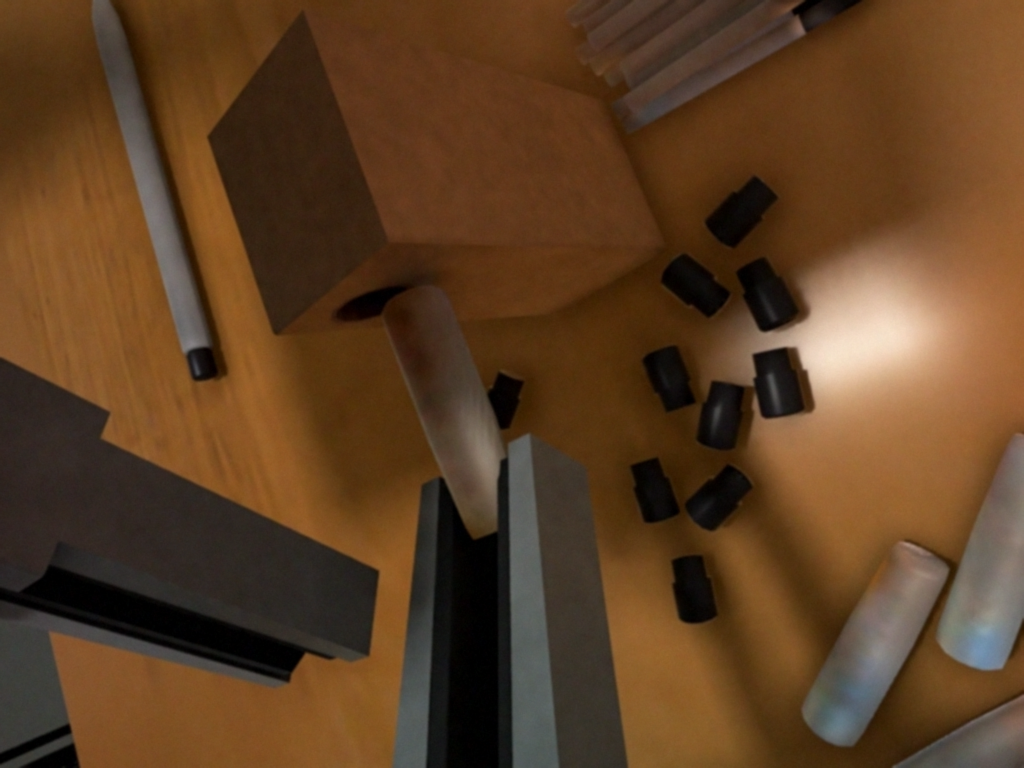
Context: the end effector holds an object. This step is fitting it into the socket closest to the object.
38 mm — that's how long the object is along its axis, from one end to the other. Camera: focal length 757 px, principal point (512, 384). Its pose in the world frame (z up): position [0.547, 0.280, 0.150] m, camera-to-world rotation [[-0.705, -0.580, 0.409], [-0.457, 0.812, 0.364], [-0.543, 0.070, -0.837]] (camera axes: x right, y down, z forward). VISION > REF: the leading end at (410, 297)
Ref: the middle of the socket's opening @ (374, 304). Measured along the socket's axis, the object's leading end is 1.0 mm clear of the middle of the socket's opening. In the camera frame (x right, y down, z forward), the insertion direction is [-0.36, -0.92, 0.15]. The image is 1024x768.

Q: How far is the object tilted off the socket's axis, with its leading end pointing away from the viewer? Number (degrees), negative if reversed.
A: -1
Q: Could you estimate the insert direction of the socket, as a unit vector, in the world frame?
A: [0.85, -0.53, 0.00]
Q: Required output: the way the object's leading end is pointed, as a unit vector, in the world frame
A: [0.85, -0.52, 0.02]
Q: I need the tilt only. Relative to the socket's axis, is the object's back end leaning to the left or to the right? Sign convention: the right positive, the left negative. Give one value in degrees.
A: 1
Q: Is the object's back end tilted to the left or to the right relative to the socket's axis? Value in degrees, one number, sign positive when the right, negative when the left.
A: 1
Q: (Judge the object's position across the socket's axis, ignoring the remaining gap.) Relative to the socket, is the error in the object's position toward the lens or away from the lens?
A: Toward the lens
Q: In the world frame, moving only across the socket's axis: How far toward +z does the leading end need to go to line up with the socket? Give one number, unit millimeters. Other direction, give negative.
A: 3
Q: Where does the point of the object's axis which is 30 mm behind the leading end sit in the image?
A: (481, 477)
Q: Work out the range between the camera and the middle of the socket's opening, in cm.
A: 12.0 cm
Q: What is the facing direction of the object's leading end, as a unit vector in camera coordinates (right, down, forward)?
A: [-0.37, -0.92, 0.14]
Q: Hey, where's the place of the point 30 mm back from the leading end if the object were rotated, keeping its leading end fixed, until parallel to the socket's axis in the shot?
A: (477, 479)
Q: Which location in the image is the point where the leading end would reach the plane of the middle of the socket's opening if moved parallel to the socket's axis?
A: (408, 291)
